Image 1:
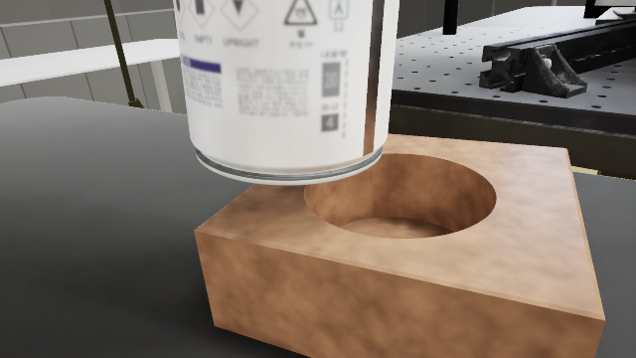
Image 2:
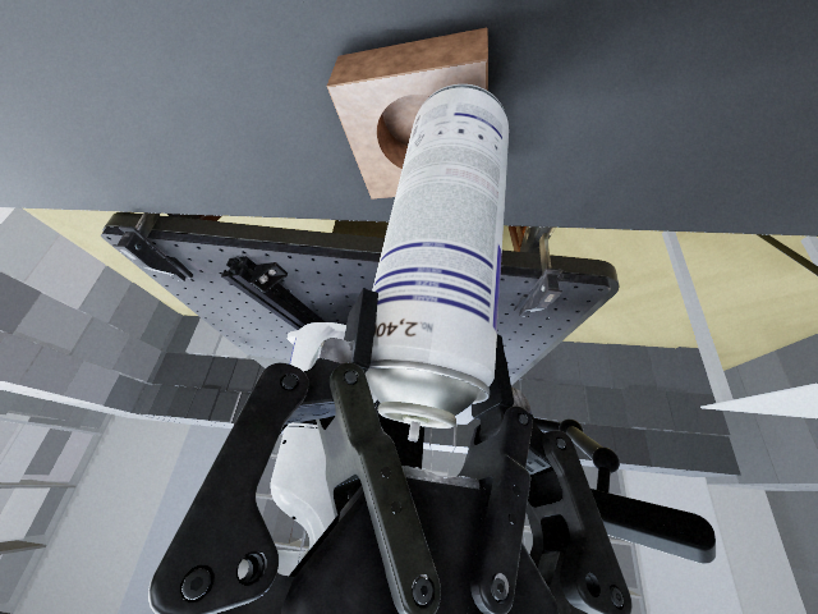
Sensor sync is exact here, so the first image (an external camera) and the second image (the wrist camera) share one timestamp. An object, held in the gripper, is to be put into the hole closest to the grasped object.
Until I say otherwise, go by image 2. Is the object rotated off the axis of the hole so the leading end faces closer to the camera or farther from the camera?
closer
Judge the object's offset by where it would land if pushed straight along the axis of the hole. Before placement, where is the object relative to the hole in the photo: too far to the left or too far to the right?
It's too far to the right.
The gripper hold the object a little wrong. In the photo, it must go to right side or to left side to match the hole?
Left side
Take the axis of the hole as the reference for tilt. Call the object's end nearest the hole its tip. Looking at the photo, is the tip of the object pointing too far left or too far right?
It's pointing too far right.
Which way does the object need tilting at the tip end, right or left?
Left
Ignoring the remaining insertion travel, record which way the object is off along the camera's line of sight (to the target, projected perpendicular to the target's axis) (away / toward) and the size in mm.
Toward, 19.2 mm
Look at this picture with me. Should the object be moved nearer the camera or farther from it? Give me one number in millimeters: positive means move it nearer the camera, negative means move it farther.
-19.2 mm
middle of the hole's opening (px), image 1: (396, 187)
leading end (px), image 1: (290, 146)
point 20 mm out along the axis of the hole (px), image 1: (397, 129)
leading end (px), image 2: (460, 130)
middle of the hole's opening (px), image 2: (418, 138)
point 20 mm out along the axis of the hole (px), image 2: (416, 156)
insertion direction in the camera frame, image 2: [0.10, -0.88, 0.46]
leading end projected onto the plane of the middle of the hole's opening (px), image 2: (461, 115)
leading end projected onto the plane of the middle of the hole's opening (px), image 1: (294, 191)
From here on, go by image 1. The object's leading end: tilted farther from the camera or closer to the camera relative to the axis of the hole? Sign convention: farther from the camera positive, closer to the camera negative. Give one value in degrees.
0
